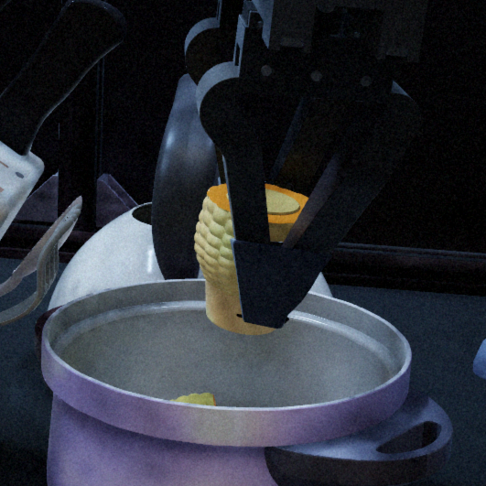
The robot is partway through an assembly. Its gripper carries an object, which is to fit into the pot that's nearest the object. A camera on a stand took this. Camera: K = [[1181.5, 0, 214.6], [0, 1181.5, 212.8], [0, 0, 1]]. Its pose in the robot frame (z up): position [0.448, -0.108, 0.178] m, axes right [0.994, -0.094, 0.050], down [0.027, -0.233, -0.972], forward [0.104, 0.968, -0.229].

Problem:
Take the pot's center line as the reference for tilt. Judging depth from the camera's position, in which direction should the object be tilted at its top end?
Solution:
Away from the camera's position
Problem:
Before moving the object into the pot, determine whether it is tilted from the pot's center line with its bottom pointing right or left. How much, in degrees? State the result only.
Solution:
6 deg left
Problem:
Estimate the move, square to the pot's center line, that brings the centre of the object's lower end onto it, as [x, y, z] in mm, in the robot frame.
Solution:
[-3.8, 4.4, 0.0]
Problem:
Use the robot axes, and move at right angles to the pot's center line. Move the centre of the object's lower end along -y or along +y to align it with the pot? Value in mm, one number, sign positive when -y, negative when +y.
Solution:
-4.4
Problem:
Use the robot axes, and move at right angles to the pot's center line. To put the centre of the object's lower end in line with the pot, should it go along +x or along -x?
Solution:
-x
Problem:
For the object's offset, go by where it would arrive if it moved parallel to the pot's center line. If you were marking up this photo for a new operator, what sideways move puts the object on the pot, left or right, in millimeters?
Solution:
Left, 4.3 mm
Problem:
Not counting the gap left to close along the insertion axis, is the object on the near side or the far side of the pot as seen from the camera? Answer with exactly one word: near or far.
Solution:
near
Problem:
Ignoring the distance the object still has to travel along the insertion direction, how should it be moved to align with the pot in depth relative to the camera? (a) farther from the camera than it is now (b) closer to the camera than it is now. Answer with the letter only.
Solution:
a
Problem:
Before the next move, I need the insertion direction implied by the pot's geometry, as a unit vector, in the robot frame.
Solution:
[0.00, 0.00, -1.00]
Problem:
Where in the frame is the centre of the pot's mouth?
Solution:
[226, 337]
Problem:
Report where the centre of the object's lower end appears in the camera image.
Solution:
[242, 319]
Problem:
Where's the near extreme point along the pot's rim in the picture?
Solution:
[221, 406]
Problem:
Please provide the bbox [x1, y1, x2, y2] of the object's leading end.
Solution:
[205, 302, 279, 336]
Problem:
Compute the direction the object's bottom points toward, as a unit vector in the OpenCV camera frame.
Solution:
[-0.16, 0.93, 0.34]
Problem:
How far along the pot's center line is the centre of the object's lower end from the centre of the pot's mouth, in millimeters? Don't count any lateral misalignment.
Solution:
7.6 mm
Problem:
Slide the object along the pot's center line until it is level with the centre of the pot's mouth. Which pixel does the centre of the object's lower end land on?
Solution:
[240, 342]
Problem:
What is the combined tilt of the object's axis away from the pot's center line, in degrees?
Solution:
9
